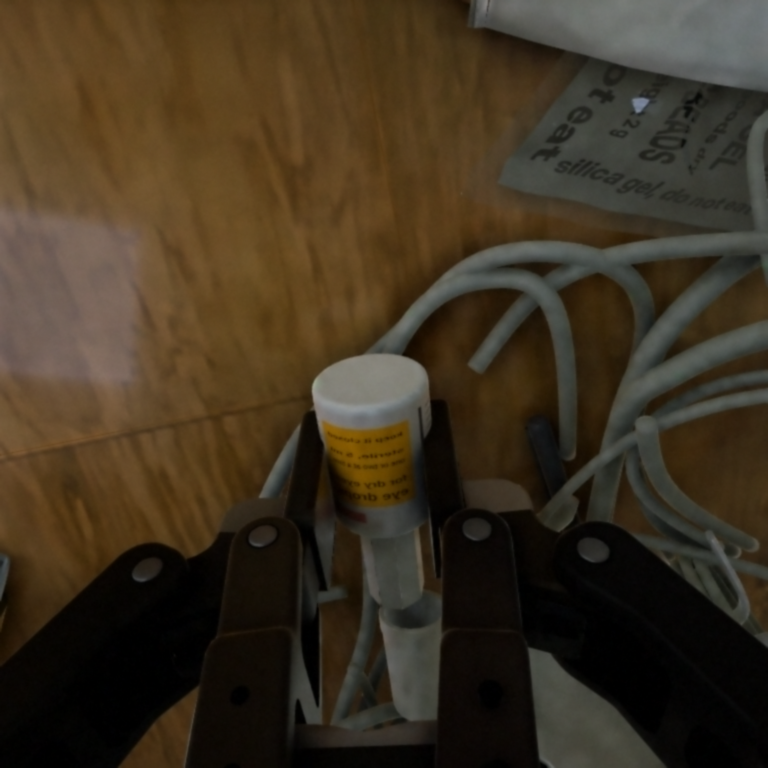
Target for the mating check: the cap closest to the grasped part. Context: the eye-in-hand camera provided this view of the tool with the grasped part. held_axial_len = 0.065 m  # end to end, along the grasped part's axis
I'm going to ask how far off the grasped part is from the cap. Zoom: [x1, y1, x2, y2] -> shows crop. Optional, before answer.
[230, 390, 530, 690]
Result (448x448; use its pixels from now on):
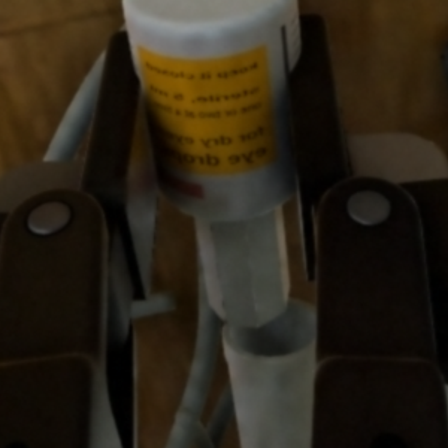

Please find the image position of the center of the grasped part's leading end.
[249, 294]

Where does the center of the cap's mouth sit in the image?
[274, 327]

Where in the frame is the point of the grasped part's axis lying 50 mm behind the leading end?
[219, 65]

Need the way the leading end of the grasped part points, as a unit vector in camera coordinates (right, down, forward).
[0.10, 0.87, 0.47]

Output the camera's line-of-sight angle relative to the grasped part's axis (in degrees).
42°

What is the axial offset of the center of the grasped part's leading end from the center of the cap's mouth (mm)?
7 mm

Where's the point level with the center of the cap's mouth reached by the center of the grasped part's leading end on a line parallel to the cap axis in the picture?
[253, 330]

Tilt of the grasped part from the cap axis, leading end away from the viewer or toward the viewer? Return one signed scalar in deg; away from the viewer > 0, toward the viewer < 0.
15

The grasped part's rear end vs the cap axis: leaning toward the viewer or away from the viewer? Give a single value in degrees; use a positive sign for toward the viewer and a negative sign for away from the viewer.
15

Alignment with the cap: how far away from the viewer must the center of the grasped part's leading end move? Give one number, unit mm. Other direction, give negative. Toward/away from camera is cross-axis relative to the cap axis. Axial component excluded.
0

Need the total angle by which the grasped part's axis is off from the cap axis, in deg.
15°
